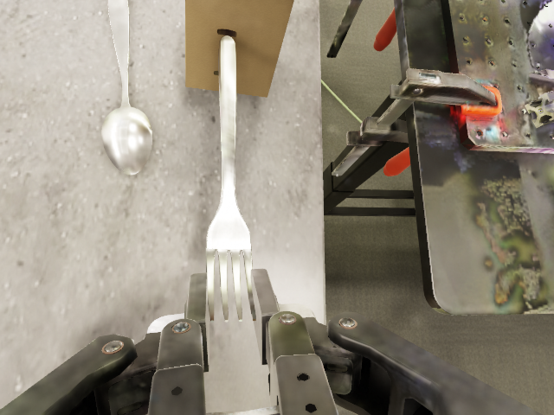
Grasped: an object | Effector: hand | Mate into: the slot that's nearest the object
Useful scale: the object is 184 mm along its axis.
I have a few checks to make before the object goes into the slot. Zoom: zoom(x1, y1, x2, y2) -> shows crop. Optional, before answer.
zoom(160, 0, 260, 100)
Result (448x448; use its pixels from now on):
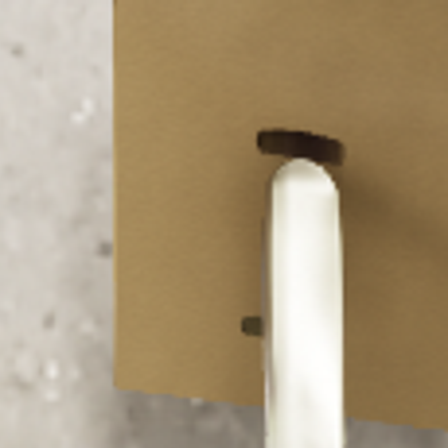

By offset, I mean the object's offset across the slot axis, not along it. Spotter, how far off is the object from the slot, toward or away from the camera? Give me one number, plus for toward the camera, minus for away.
-1.5 mm

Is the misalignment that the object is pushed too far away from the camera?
Yes

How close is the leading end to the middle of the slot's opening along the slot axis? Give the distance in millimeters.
2.4 mm

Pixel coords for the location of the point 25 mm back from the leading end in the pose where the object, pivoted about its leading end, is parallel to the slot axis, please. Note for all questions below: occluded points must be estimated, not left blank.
(300, 284)

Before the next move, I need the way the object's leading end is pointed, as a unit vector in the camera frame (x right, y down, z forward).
[-0.07, -0.89, 0.46]

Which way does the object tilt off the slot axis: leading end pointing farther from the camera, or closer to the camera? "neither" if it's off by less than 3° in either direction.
neither

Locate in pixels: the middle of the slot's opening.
(301, 145)

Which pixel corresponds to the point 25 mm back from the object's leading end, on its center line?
(304, 283)

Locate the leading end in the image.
(302, 165)

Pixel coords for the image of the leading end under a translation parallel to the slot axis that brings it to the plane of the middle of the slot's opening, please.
(303, 154)

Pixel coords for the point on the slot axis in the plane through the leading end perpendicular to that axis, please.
(301, 156)

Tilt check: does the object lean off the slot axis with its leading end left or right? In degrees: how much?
1.2° left

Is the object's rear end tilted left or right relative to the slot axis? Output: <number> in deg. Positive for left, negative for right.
-1.2
